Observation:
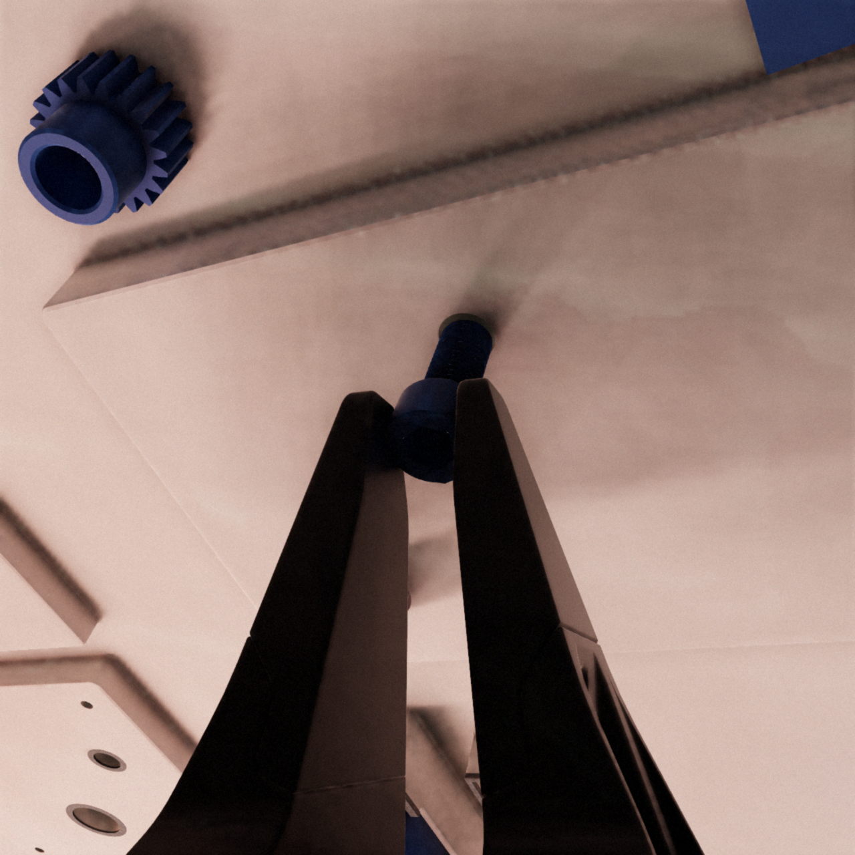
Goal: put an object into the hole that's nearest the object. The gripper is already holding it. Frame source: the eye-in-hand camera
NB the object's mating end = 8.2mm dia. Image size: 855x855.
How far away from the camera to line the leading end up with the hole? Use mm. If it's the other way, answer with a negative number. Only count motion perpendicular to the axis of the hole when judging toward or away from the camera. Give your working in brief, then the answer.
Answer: Leading end at (467, 340), hole at (466, 337)
Gap along the axis ≈ 0.9 mm
Pushed straight in, it lands at (468, 337)
Its miss has a component of 0.8 px toward the camera
Scale that way ≈ 4.97 px/mm
Offset = 0.8 / 4.97 = 0.2 mm
Answer: 0.2
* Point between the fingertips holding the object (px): (419, 395)
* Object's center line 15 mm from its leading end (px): (447, 394)
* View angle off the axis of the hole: 38 degrees
